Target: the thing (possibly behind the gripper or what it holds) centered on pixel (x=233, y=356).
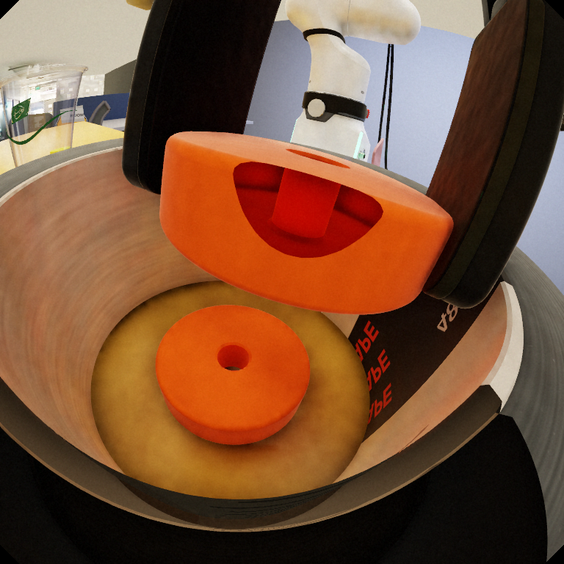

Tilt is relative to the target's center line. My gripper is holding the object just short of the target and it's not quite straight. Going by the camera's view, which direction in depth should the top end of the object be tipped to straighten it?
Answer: Toward the camera

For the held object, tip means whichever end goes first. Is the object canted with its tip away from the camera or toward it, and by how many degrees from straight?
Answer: Tip toward the camera, 3°

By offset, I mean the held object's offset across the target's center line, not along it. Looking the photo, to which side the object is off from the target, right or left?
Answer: Right

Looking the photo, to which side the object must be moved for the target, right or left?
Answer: Left

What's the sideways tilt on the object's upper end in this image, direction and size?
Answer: Right, 4°

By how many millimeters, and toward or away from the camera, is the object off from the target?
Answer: 3.5 mm toward the camera.
